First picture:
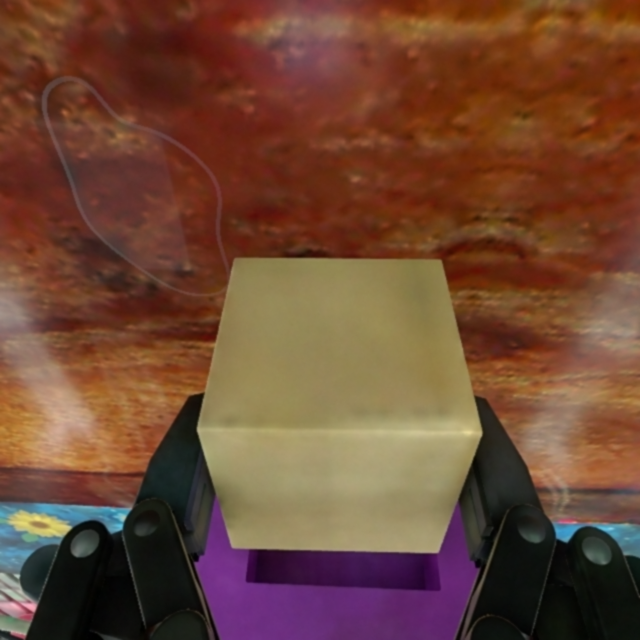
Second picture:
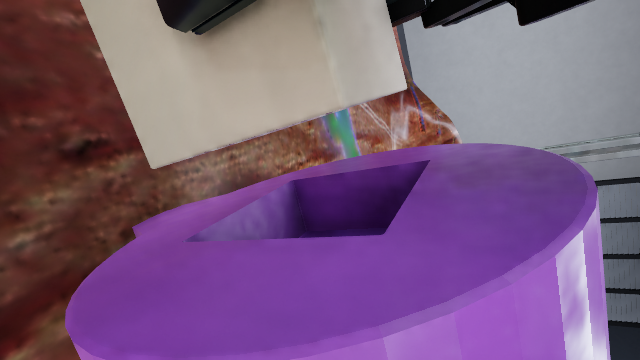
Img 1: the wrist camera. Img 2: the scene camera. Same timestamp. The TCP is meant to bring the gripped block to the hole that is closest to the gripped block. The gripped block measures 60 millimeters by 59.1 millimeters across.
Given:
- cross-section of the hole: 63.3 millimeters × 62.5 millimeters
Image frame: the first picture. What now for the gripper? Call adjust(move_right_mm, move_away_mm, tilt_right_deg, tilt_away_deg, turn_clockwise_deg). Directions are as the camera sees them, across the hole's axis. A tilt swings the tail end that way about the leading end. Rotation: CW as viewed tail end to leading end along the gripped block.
adjust(3.9, 0.3, 1, -3, 1)
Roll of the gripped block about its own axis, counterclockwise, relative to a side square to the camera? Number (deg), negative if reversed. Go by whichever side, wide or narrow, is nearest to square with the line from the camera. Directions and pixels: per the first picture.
1
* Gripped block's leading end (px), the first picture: x=334, y=460
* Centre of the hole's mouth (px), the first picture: x=343, y=493
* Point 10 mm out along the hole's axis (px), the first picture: x=344, y=481
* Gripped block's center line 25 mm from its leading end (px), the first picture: x=335, y=415
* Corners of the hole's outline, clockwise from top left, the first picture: x=265, y=416, x=422, y=422, x=441, y=591, x=244, y=582
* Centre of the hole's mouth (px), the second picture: x=319, y=196
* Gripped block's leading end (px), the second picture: x=294, y=125
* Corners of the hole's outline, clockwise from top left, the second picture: x=181, y=242, x=292, y=180, x=430, y=159, x=383, y=235
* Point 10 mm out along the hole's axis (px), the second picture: x=311, y=167
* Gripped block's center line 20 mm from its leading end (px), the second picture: x=272, y=59
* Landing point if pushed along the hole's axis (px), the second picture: x=314, y=200
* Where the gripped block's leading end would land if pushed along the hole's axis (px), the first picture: x=332, y=493
